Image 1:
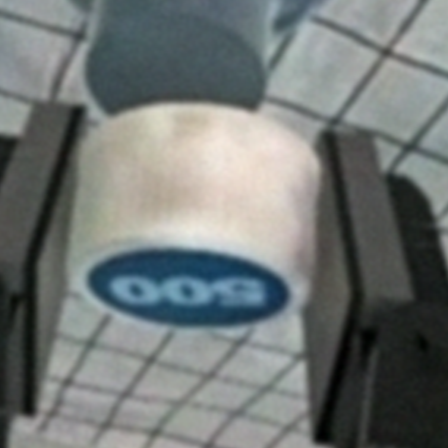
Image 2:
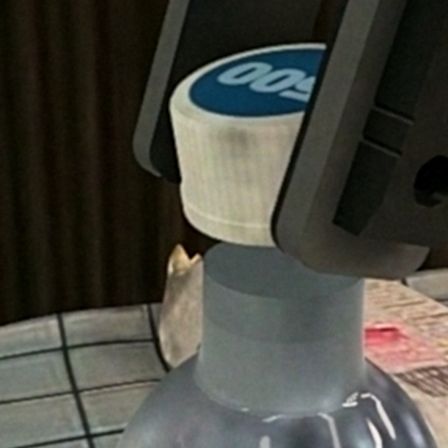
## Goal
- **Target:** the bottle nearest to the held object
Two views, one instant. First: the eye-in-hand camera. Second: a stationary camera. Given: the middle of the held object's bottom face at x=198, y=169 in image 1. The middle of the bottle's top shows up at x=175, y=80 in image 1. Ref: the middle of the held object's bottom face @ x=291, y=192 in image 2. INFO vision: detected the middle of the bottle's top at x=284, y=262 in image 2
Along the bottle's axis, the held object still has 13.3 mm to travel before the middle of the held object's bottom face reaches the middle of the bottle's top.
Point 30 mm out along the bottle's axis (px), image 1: x=153, y=264
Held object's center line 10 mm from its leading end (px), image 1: x=192, y=239
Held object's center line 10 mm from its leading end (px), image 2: x=284, y=128
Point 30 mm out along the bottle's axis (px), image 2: x=289, y=69
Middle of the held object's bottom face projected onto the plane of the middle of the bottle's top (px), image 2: x=288, y=276
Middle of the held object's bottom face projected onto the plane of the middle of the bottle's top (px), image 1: x=205, y=94

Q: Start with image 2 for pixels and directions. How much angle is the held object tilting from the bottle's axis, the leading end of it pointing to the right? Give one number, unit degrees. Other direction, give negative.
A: 7

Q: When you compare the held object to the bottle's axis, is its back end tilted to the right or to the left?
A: Left

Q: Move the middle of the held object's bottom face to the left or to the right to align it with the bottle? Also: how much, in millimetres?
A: 1 mm left

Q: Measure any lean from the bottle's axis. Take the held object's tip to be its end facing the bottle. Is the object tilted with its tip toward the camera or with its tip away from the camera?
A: It's tilted 6° with its tip away from the camera.

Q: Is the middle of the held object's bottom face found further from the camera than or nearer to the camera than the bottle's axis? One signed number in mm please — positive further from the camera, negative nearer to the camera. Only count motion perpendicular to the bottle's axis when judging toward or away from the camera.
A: -5

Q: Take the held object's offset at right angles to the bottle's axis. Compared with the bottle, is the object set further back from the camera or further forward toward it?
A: Further forward

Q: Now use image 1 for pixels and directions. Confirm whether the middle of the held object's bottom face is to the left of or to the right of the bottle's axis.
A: Right

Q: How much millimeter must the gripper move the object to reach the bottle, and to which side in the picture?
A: 4 mm to the left
